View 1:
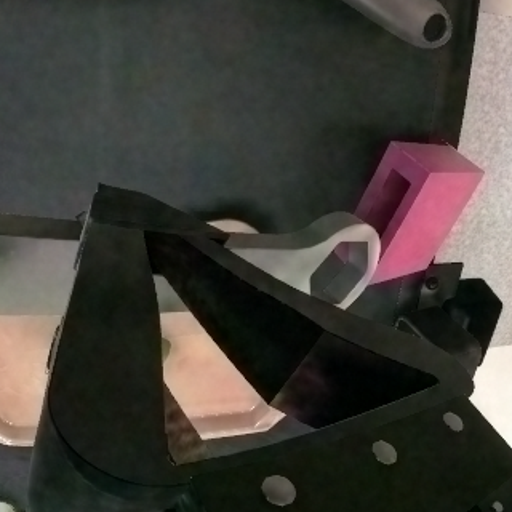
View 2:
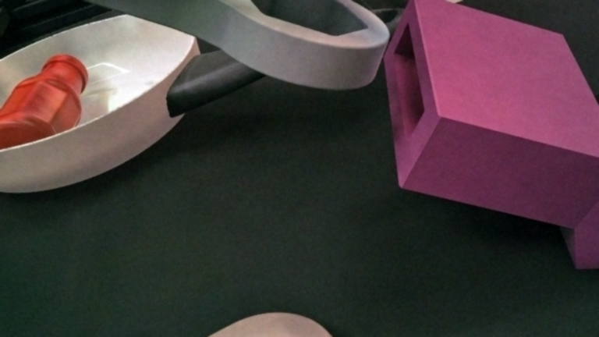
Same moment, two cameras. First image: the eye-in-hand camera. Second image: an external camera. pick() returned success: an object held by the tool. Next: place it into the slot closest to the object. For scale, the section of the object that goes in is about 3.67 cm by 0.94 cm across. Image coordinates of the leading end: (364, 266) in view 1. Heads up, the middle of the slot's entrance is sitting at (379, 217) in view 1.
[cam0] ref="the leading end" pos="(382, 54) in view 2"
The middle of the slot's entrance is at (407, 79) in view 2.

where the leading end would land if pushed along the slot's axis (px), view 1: (385, 261)
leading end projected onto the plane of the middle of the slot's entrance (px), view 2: (433, 68)
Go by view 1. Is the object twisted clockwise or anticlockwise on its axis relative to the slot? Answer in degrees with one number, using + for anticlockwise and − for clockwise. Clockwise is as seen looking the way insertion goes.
11
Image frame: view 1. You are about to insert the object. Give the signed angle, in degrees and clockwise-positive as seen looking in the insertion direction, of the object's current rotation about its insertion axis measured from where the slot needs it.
-11°
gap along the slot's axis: 0.0117 m
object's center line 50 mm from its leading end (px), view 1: (256, 269)
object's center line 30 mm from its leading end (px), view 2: (246, 11)
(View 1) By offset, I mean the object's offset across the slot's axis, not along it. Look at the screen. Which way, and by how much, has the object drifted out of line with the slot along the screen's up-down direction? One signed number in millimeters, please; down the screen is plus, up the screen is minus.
+16.8 mm
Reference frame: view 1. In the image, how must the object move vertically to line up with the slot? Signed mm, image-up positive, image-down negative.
+16.8 mm
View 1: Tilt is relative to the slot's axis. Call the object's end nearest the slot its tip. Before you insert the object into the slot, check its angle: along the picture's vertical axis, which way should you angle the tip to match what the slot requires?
Up
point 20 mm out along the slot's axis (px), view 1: (343, 221)
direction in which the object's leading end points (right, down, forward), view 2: [0.96, 0.29, 0.05]
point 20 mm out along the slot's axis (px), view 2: (327, 57)
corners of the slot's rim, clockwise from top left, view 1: (392, 167), (411, 183), (366, 263), (349, 247)
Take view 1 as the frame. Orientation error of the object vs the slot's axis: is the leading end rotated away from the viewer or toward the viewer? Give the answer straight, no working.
away
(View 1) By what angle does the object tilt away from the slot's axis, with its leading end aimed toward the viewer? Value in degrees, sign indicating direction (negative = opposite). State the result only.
-4
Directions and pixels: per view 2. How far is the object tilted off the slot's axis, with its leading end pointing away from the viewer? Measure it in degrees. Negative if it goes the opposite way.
-7
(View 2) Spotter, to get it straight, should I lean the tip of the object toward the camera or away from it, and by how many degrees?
Away from the camera, 7°
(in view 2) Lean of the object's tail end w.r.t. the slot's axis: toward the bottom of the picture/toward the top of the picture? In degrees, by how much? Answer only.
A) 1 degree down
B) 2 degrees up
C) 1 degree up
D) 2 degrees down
B
